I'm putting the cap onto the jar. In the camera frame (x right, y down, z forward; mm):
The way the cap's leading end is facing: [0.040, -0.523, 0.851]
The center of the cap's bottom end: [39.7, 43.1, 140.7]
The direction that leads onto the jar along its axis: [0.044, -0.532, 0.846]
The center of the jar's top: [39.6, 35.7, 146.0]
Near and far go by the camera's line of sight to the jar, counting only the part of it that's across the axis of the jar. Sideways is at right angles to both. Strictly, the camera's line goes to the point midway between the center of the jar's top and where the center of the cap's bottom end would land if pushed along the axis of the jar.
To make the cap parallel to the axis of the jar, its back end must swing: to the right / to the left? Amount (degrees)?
0 deg

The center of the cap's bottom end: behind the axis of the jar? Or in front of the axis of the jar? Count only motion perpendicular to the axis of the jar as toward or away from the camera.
Behind

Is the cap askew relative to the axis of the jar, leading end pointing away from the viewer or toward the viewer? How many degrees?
0 deg
